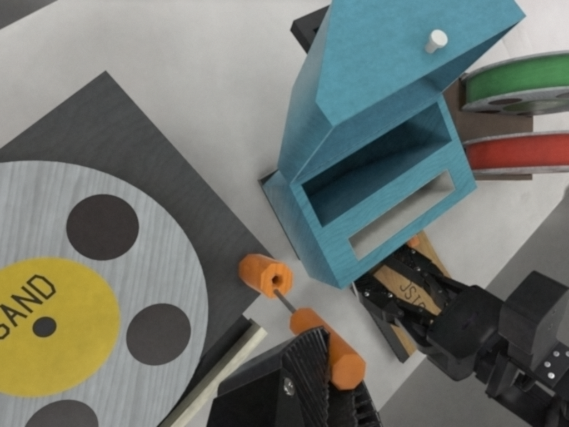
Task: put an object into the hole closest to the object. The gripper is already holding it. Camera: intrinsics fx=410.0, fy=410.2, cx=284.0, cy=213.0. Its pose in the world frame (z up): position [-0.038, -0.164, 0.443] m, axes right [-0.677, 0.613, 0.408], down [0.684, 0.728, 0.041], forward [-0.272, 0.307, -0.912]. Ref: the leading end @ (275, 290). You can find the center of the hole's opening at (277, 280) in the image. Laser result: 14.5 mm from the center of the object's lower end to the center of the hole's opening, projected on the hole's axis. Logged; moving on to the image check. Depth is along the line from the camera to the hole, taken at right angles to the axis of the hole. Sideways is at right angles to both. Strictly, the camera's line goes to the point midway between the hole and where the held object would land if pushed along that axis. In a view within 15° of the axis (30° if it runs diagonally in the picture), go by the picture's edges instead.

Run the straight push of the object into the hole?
No. Swing the object's back end 7.5 deg toward the top of the picture and 3.4 deg away from the viewer, pivoting on its leading end. Shift the object 5.9 mm toward the top of the picture and 5.0 mm away from the viewer. Then guide it straight in.
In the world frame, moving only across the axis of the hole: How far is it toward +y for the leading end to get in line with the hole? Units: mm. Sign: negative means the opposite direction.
3.0
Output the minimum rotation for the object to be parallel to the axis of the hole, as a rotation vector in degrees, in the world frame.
[-1, -8, 0]
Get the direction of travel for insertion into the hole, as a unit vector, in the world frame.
[0.00, 0.00, -1.00]
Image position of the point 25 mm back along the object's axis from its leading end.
(288, 305)
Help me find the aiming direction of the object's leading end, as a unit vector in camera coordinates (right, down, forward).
[-0.30, -0.13, 0.95]
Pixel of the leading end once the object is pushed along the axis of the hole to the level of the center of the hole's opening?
(266, 285)
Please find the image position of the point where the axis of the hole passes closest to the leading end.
(286, 285)
